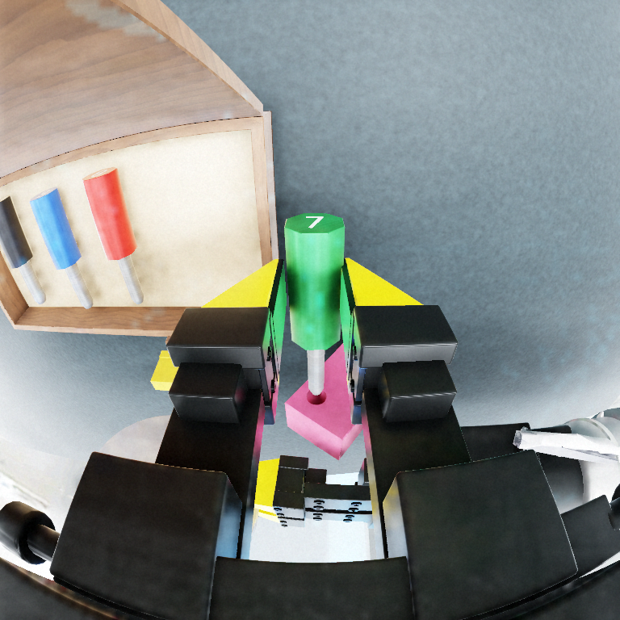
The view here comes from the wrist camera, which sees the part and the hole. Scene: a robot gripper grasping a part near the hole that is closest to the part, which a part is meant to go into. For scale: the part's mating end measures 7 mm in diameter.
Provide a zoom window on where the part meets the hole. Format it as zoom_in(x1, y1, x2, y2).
zoom_in(250, 310, 390, 450)
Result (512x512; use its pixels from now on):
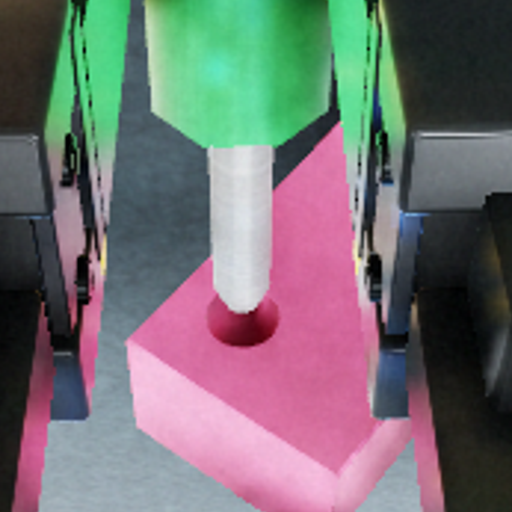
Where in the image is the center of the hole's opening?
(242, 317)
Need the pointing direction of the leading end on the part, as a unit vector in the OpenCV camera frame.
[0.02, 0.81, 0.59]
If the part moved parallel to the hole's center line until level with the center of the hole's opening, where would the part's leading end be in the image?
(240, 370)
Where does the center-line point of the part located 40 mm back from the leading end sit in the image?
(239, 52)
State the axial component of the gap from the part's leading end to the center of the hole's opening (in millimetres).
16.9 mm
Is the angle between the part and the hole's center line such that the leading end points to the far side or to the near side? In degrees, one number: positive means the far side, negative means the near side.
-4.1
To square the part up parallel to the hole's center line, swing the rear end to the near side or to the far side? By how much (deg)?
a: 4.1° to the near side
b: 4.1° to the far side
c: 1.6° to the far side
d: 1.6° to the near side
a
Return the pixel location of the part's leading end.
(242, 300)
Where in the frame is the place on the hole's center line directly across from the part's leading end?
(244, 244)
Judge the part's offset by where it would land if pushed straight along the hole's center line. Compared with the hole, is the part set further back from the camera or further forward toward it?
Further forward
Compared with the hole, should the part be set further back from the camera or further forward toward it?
Further back
